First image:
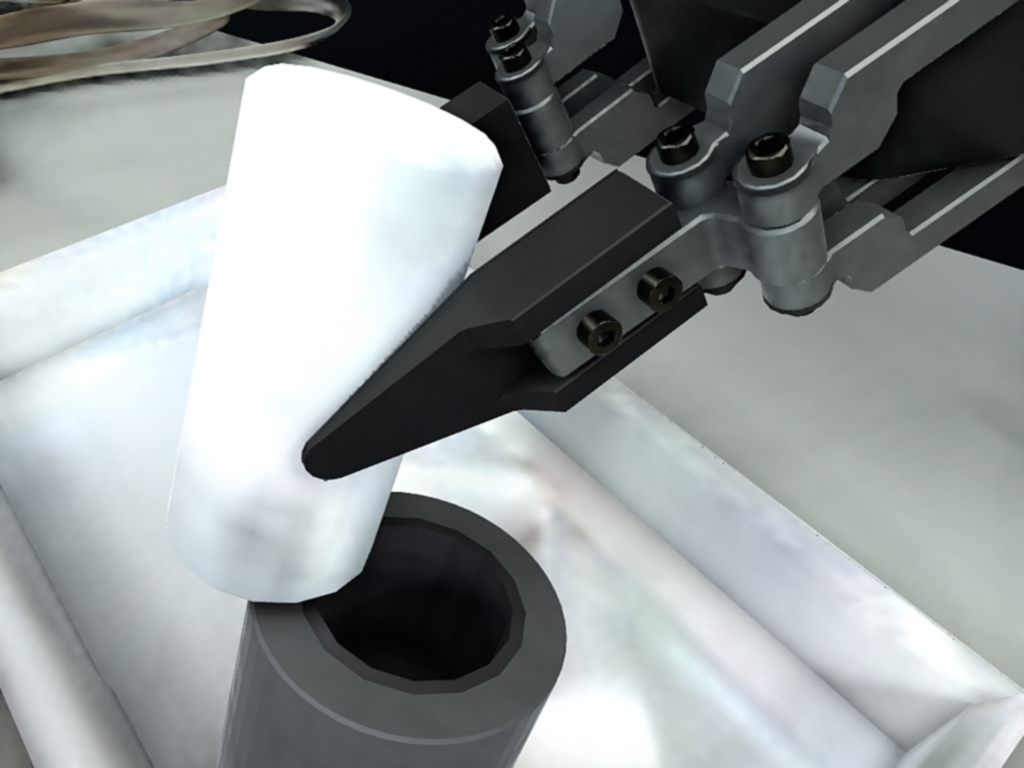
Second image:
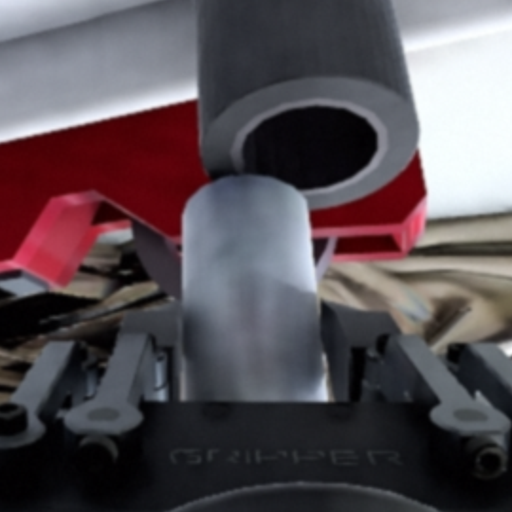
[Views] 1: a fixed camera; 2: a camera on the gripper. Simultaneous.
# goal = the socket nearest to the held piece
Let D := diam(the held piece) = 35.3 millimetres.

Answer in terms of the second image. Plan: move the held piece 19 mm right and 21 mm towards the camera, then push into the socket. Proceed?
No. Swing the held piece's back end 3 deg away from the camera, pivoting on its leading end. Then make that move, and slide it straight in.
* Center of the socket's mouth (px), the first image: (417,595)
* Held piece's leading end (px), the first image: (270,536)
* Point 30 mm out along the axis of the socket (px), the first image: (460,468)
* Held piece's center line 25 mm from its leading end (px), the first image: (300,424)
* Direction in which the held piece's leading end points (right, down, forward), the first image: [-0.33, 0.83, 0.44]
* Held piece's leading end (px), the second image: (245,208)
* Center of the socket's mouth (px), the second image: (309,150)
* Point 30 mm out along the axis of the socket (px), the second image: (320,246)
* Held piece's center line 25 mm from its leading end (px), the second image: (249,282)
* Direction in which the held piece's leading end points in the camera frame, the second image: [-0.01, -0.81, 0.58]
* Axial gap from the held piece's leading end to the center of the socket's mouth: 2 mm
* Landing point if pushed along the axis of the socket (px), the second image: (244,201)
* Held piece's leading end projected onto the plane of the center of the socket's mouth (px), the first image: (268,546)
